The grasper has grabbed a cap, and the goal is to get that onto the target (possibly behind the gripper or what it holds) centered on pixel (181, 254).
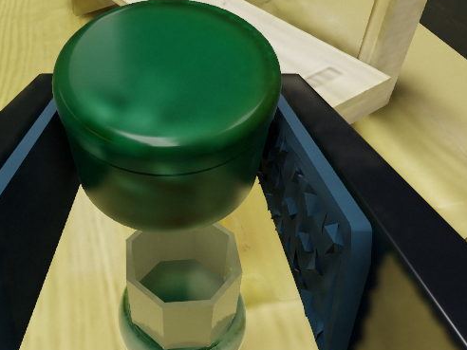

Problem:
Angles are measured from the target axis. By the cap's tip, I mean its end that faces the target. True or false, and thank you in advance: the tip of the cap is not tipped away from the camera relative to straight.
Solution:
False
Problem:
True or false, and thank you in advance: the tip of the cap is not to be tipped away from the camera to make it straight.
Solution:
True
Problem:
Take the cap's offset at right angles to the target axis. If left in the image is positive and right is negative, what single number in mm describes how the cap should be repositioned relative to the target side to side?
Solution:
-3.0 mm
